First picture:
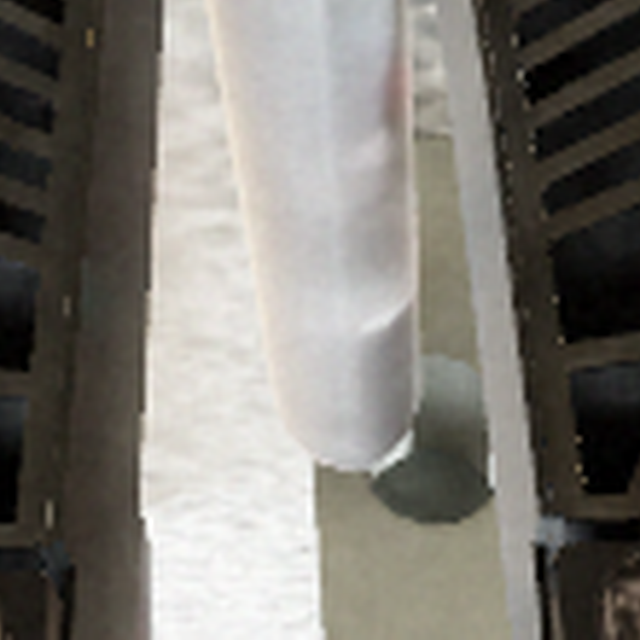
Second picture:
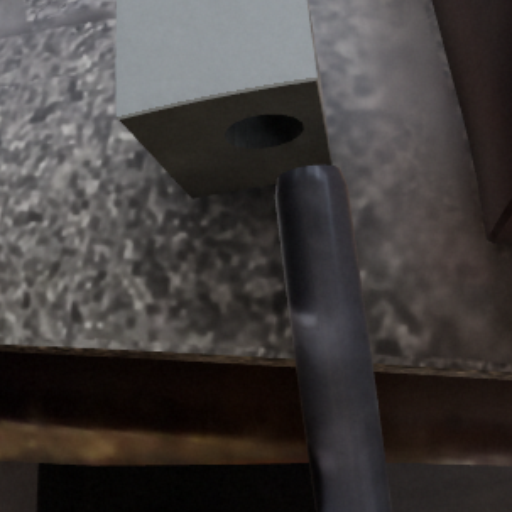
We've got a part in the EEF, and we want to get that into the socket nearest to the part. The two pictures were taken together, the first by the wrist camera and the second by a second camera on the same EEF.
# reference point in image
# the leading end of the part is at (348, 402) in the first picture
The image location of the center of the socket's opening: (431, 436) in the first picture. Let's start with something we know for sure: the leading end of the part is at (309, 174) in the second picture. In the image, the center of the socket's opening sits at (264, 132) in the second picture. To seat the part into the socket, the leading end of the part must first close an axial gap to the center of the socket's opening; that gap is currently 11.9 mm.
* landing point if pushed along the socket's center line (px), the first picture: (353, 441)
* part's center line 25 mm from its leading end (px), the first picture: (337, 287)
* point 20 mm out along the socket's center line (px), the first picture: (428, 367)
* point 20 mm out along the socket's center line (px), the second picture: (273, 215)

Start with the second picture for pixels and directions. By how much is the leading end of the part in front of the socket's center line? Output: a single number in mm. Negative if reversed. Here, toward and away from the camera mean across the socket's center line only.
+0.7

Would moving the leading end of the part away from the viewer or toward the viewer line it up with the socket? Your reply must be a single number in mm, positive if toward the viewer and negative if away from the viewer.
-0.7

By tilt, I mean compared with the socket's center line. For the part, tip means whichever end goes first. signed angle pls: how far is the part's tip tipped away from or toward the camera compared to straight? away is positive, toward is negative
-4.3°

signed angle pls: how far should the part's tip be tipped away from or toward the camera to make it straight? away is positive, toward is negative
+4.3°
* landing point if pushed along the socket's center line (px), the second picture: (303, 125)

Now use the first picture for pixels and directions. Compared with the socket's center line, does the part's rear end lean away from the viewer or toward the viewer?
away

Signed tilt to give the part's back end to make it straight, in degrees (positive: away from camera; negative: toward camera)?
-4.3°
